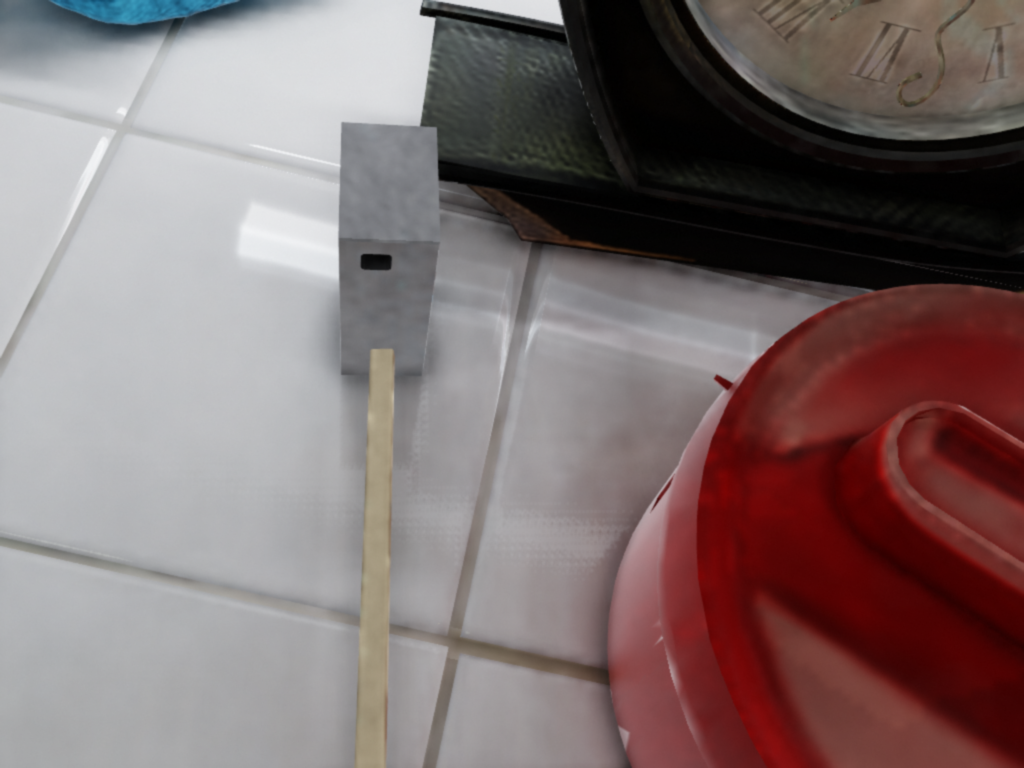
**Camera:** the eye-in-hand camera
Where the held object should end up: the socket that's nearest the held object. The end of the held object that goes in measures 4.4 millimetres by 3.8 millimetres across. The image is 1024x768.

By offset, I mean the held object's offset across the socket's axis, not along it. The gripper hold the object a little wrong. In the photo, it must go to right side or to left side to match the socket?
Left side
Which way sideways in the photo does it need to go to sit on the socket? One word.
left
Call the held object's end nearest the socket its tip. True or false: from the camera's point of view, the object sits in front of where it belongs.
False
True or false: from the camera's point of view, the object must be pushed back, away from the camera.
False
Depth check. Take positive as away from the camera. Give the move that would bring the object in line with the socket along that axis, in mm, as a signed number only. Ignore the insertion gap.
-4.4
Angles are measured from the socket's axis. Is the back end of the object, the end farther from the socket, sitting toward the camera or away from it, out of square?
Toward the camera
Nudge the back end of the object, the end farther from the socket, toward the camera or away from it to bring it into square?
Away from it
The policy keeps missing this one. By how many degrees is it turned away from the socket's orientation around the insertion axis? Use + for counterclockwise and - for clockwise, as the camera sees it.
7°
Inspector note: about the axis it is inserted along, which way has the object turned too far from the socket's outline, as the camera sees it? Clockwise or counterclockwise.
counterclockwise
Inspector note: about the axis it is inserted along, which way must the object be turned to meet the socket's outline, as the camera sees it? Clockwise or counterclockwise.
clockwise
